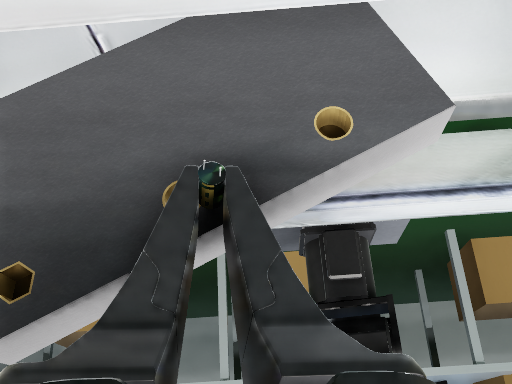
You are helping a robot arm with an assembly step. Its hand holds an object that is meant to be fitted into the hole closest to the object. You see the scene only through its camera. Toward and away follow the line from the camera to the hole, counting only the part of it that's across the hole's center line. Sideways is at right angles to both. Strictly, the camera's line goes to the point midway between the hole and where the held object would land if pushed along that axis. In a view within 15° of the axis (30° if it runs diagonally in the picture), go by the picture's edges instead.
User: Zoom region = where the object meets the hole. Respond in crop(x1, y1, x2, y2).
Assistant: crop(140, 120, 290, 270)
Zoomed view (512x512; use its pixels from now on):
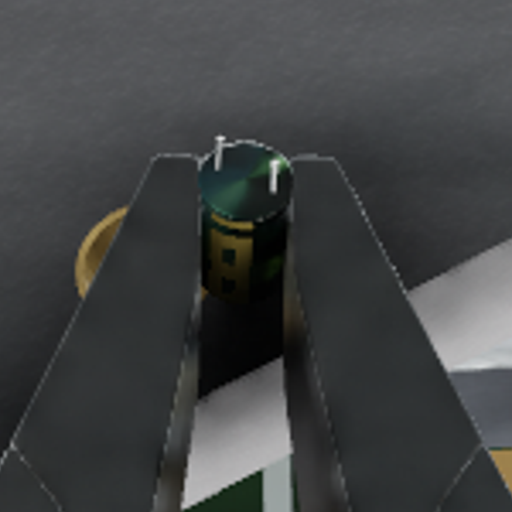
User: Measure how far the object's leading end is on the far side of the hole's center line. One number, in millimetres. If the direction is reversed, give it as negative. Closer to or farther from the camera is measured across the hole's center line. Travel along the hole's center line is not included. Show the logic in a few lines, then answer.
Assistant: Leading end at (241, 268), hole at (144, 267)
Gap along the axis ≈ 4.2 mm
Pushed straight in, it lands at (247, 286)
Its miss has a component of 52.6 px towards the camera
Scale that way ≈ 9.88 px/mm
Offset = 52.6 / 9.88 = 5.3 mm
Answer: -5.3
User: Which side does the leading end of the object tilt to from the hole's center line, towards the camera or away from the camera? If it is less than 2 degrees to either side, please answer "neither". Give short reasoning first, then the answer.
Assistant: Leading end at (241, 268)
10 mm back along its center line: (244, 202)
If it were straight, that would be at (226, 220)
The difference has a component of 12.4 px away from the camera
At about 10.6 px/mm, that's 12.4 / 10.6 = 1.2 mm
Its tail end leans asin(1.2 / 10) = 7° that way, so its leading end points towards the camera
Answer: towards
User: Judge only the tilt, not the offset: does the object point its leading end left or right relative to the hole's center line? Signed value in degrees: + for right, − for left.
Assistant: -11
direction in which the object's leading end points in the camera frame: [-0.10, 0.57, 0.82]
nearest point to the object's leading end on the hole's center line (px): (136, 249)
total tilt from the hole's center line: 13 degrees
